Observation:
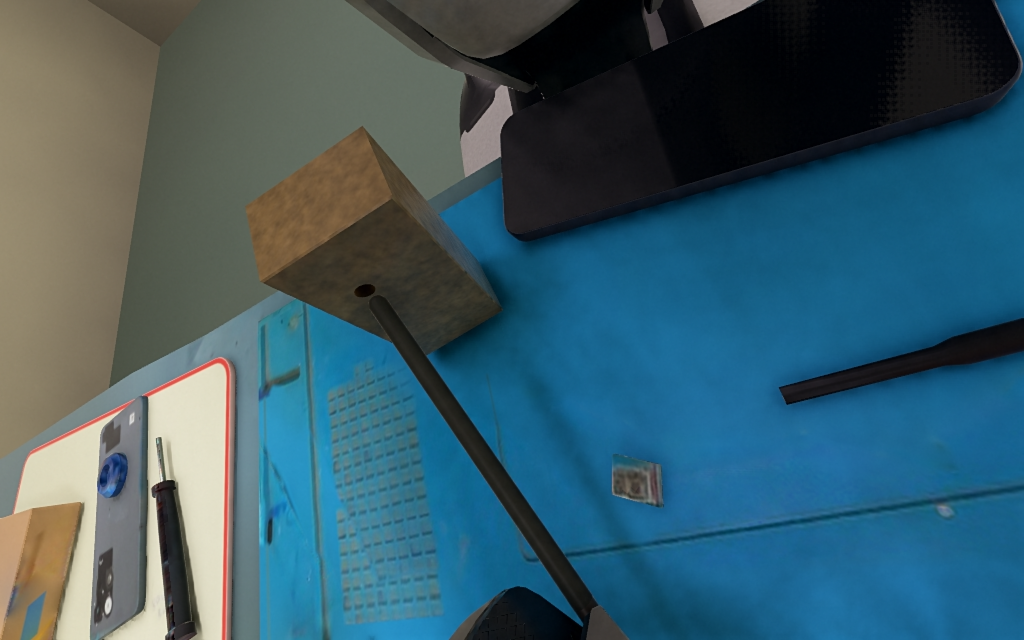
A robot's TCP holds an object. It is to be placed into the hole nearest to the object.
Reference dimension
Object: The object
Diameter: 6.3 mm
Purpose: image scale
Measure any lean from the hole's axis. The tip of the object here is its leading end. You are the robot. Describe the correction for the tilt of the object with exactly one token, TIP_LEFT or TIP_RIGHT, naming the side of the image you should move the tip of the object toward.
TIP_RIGHT

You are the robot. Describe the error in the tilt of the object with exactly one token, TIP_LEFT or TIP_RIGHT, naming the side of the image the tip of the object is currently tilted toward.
TIP_LEFT

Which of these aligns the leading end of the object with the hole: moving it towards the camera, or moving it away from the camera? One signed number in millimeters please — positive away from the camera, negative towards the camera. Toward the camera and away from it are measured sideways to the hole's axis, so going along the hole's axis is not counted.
7

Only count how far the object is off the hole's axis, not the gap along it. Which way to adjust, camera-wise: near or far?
Far.

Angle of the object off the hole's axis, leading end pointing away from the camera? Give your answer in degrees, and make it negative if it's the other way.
-9

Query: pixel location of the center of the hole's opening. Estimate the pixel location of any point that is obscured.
[364, 290]

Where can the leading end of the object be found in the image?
[373, 297]

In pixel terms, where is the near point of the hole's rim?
[362, 284]

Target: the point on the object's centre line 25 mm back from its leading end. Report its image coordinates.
[415, 358]

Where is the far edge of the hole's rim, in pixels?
[366, 296]

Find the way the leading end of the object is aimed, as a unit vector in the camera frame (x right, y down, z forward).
[-0.60, -0.78, 0.21]

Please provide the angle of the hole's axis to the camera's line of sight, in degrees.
54

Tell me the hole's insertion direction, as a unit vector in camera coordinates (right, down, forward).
[-0.41, -0.80, 0.43]

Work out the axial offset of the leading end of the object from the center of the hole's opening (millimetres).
9

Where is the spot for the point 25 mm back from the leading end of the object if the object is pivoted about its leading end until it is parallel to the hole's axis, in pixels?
[396, 362]

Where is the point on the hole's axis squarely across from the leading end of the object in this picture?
[371, 310]

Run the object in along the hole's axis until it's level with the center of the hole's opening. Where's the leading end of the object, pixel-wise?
[366, 276]
